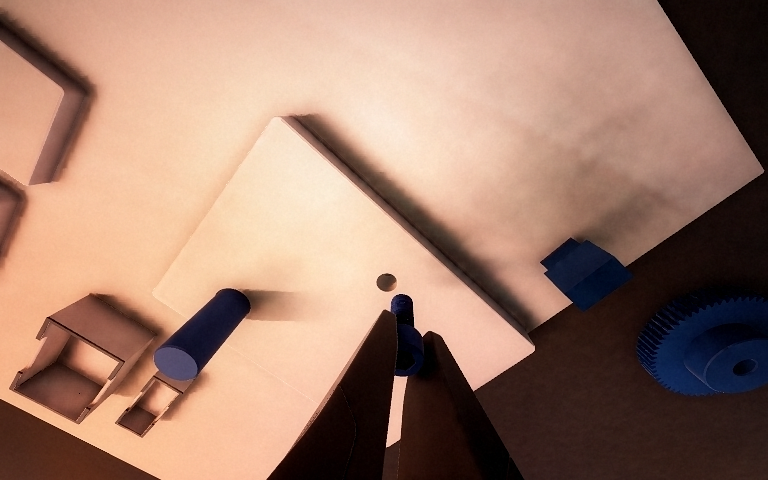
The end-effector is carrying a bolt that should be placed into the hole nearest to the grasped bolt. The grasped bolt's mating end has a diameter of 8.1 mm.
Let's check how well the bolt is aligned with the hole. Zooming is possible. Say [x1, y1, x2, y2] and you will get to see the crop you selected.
[330, 240, 460, 370]
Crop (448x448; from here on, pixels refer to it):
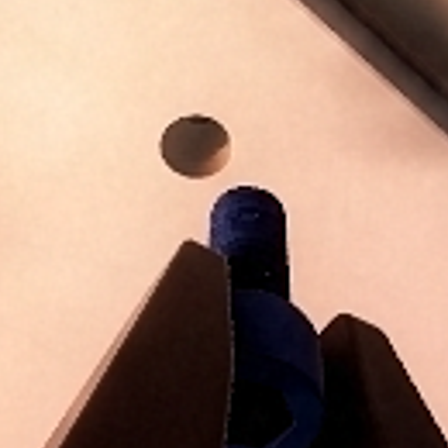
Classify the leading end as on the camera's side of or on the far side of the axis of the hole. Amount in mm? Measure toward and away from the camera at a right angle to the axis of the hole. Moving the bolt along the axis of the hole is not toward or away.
Camera's side, 2.3 mm
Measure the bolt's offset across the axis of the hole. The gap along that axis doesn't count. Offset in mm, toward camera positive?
2.3 mm
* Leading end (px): [247, 214]
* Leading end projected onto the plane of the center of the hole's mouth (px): [246, 133]
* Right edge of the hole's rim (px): [232, 149]
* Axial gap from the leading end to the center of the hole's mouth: 17.6 mm
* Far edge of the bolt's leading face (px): [246, 246]
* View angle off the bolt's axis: 34 degrees
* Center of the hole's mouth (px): [196, 147]
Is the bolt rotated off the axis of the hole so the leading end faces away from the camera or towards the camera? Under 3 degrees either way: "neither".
neither
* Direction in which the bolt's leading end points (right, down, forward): [0.06, -0.36, 0.93]
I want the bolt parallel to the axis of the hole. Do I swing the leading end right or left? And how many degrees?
Left, 1 degree
